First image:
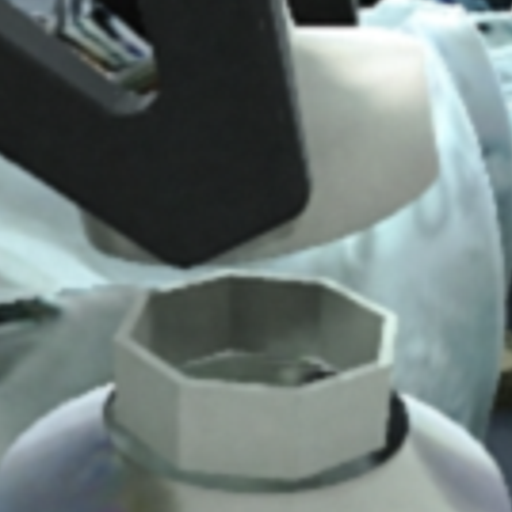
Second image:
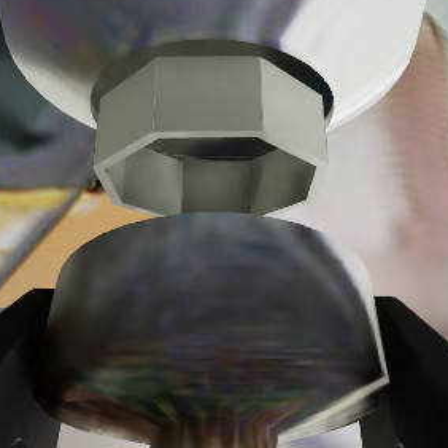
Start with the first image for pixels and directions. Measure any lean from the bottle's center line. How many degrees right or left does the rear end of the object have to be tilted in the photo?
13° right.

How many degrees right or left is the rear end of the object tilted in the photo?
13° left.

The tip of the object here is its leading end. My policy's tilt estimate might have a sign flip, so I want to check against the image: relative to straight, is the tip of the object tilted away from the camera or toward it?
The tip is tilted toward the camera.

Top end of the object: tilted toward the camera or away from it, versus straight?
Away
